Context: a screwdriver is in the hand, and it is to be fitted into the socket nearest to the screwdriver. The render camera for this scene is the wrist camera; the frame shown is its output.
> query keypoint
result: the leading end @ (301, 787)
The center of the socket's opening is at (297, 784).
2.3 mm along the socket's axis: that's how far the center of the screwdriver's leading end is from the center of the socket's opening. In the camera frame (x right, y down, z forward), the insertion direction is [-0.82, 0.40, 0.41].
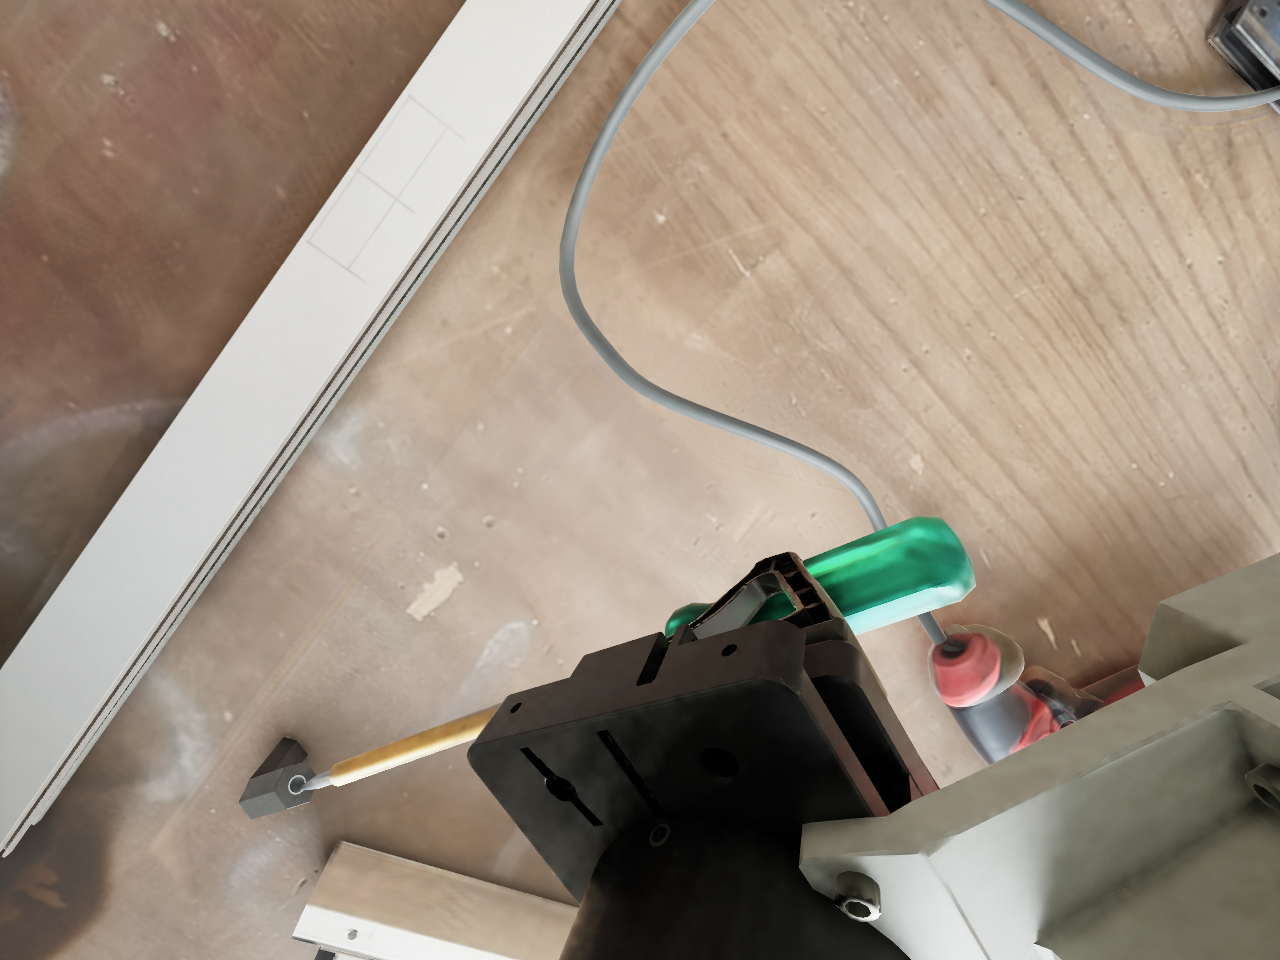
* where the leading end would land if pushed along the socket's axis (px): (299, 788)
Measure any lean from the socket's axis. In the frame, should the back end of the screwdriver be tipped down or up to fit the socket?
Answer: down
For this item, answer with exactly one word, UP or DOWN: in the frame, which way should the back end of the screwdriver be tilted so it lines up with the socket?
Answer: DOWN
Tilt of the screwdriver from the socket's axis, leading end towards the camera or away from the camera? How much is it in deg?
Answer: 4° towards
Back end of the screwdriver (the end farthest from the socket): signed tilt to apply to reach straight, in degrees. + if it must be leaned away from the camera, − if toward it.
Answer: -4°
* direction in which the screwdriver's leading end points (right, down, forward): [-0.84, 0.42, 0.34]
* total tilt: 4°
